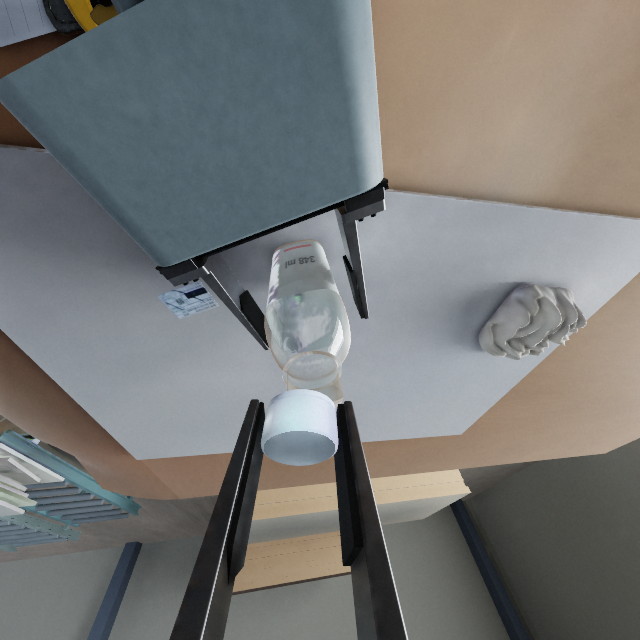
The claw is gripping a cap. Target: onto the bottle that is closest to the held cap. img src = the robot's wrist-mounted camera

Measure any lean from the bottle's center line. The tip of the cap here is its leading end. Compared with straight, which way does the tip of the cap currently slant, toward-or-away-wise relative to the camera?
Away from the camera

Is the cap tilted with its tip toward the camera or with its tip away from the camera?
It's tilted 4° with its tip away from the camera.

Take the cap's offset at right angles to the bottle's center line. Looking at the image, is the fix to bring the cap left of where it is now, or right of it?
The fix is to bring it right.

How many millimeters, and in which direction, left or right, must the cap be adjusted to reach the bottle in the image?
8.3 mm, right

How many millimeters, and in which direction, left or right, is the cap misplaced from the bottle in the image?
8.3 mm, left

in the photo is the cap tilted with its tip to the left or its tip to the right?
right
